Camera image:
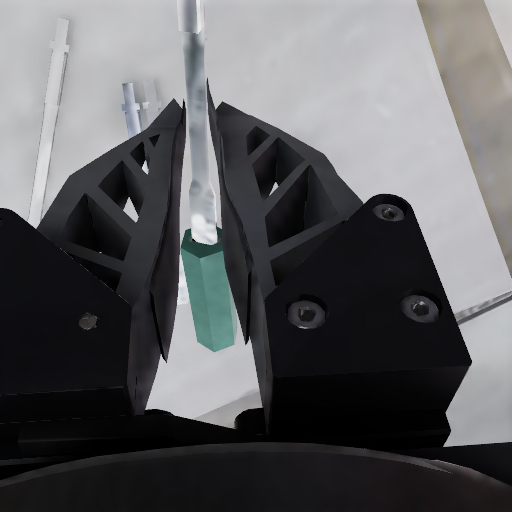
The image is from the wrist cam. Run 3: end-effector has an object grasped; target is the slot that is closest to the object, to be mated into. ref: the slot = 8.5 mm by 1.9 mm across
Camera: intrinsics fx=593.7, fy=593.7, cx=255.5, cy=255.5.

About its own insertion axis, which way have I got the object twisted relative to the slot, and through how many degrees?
Clockwise, through 10 degrees.
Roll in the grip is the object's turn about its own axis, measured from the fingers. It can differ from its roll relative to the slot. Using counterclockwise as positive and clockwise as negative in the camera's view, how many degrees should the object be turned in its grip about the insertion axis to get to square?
+21°
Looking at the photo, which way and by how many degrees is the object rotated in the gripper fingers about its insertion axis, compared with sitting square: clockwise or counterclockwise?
clockwise, 21°
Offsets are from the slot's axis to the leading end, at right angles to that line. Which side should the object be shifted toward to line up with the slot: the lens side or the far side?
the far side
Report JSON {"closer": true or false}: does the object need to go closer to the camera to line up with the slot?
{"closer": false}
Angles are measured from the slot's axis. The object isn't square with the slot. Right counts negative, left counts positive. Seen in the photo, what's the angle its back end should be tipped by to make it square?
3°
